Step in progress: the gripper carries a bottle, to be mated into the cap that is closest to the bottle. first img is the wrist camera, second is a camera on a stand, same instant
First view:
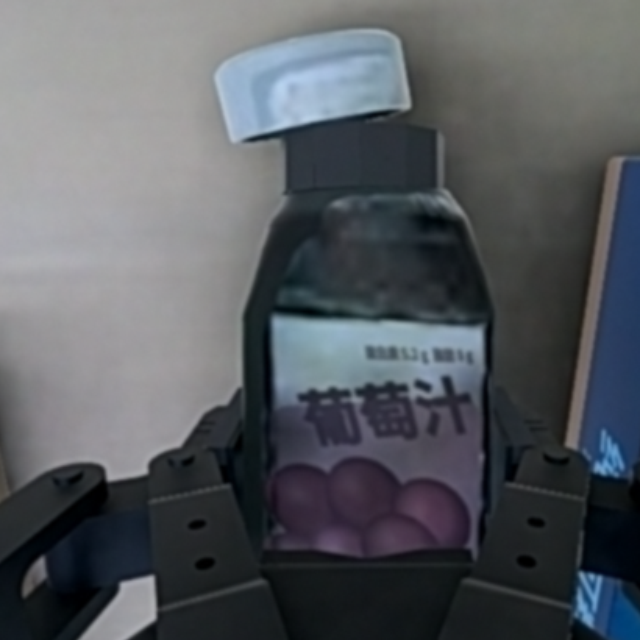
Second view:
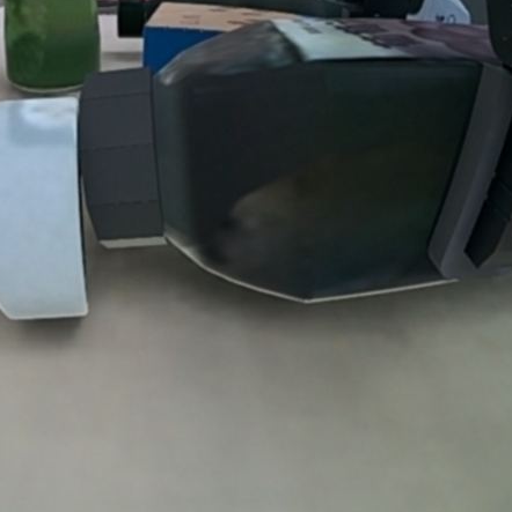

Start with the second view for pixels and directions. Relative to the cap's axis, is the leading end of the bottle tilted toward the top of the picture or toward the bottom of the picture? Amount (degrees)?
Down, 3°
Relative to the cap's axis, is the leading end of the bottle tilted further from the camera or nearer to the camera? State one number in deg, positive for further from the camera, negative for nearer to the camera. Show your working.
If it were straight, the bottle would be seen about 91° from end-on
It's seen about 79° from end-on
Its tail end leans 91 - 79 = 12° nearer to the camera, so its leading end points further from the camera
Answer: +12
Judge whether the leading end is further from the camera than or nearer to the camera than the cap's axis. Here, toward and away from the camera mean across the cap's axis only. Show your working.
The second view: leading end at [100, 159], cap at [80, 206]
The first view: leading end at [362, 137], cap at [321, 125]
Let g be the gap along the axis, d the offset away from the second view's camera, and s the offset downward in the second view
s ≈ -9.4 mm
In the second view it looks 4.6 mm out along the axis: 1.0 g + 0.03 d = 4.6
In the first view it looks 8.5 mm across the axis (right is positive): 0.91 d - 0.4 s = 8.5
Solving: g = 4.4 mm, d = 5.2 mm
Answer: Further
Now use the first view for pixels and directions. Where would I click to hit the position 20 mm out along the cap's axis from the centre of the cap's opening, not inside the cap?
[338, 209]
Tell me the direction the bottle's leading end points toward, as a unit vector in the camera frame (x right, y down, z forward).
[-0.01, -0.99, -0.12]
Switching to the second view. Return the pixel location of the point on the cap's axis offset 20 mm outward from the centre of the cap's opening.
[179, 201]
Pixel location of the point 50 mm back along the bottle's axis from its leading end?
[334, 140]
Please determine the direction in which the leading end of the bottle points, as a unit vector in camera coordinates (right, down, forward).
[-0.99, 0.08, 0.05]
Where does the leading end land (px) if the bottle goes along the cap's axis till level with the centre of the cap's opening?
[78, 160]
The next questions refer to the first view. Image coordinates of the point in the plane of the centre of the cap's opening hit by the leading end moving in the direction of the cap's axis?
[358, 116]
